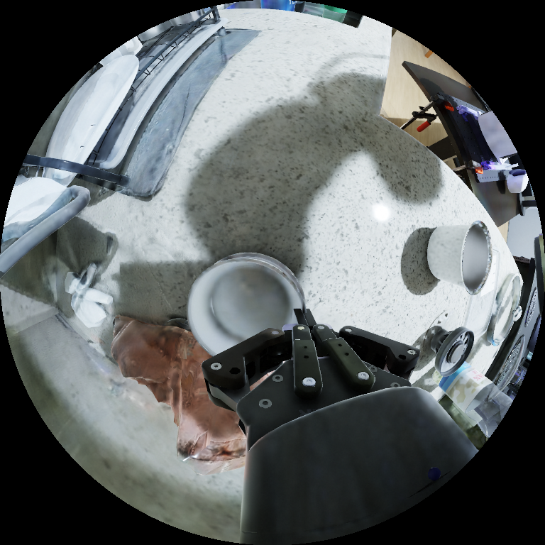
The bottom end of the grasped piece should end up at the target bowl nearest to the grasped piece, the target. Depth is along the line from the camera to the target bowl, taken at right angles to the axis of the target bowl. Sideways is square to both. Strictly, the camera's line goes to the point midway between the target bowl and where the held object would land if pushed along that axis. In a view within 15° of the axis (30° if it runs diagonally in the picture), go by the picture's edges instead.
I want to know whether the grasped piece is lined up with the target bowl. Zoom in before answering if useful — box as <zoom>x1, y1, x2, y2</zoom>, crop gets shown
<zoom>130, 230, 350, 450</zoom>
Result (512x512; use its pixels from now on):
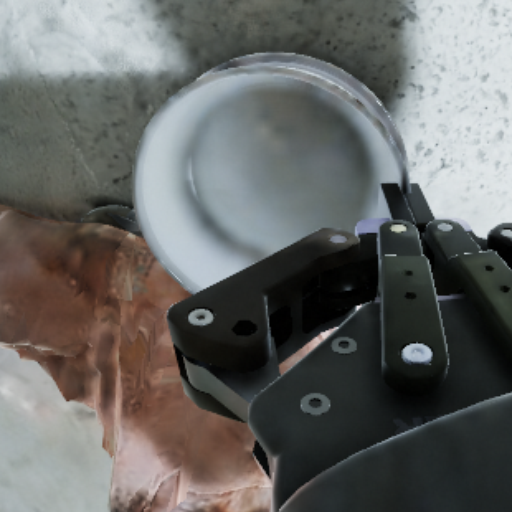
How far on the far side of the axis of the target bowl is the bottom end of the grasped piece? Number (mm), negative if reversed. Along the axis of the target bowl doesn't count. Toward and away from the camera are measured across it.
-12.3
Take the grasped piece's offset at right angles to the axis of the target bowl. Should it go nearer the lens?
No
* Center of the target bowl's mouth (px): (277, 185)
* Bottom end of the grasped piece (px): (280, 172)
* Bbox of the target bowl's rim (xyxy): [160, 60, 402, 288]
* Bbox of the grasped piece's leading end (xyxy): [188, 76, 377, 255]
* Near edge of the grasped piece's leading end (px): (315, 83)
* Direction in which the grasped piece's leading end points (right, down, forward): [0.03, -0.20, 0.98]
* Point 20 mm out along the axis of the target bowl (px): (271, 201)
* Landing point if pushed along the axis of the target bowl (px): (283, 164)
